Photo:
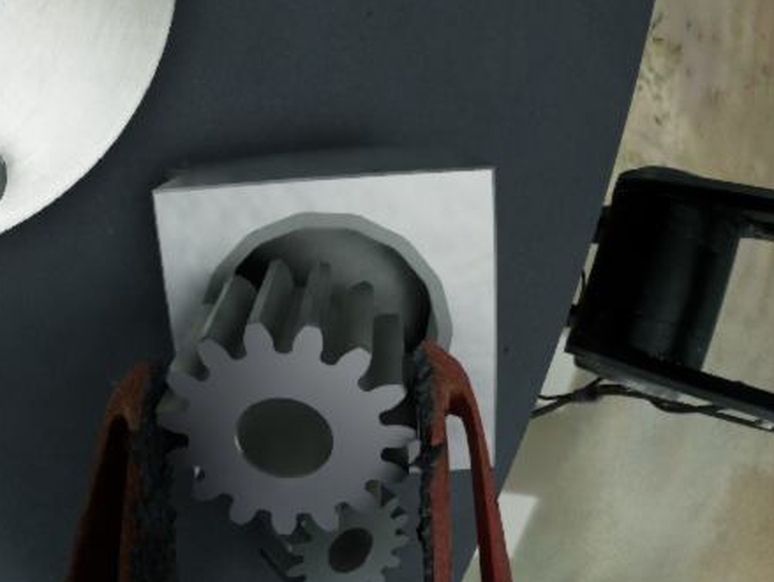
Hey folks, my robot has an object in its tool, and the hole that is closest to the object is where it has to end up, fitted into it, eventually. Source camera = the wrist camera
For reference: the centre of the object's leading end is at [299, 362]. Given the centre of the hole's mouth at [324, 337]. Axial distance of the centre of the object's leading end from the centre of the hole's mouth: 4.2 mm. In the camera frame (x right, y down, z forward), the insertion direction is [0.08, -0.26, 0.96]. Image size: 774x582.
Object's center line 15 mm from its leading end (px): [290, 405]
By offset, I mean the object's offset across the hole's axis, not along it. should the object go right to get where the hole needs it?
yes
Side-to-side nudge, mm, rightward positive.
3.9 mm
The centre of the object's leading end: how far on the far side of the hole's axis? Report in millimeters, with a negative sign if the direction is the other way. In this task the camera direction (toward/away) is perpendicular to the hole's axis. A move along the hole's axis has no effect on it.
4.3
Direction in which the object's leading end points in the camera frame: [0.10, -0.36, 0.93]
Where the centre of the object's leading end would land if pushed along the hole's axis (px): [301, 354]
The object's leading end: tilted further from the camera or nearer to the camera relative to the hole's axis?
Nearer
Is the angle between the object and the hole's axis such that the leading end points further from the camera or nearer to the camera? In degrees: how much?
7° nearer
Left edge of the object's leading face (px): [190, 342]
